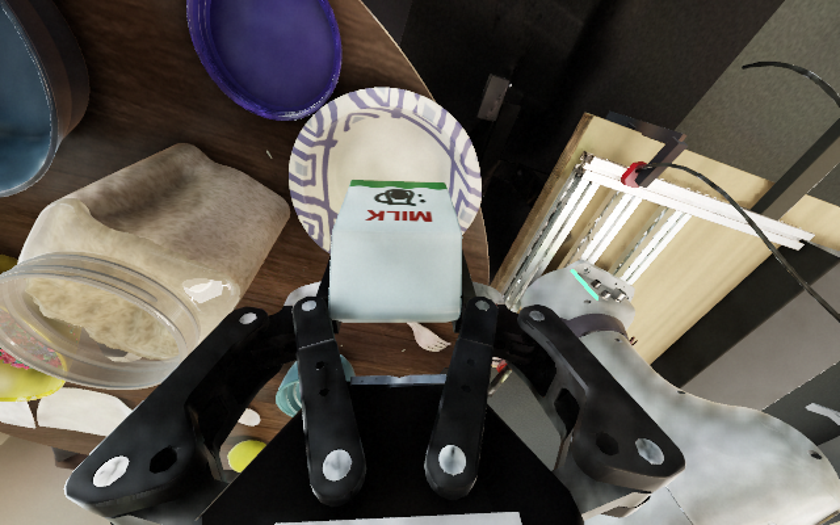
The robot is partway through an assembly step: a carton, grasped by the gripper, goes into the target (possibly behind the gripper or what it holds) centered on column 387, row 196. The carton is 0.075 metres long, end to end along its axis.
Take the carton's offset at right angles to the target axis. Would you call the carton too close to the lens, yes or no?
Yes
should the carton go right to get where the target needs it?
no
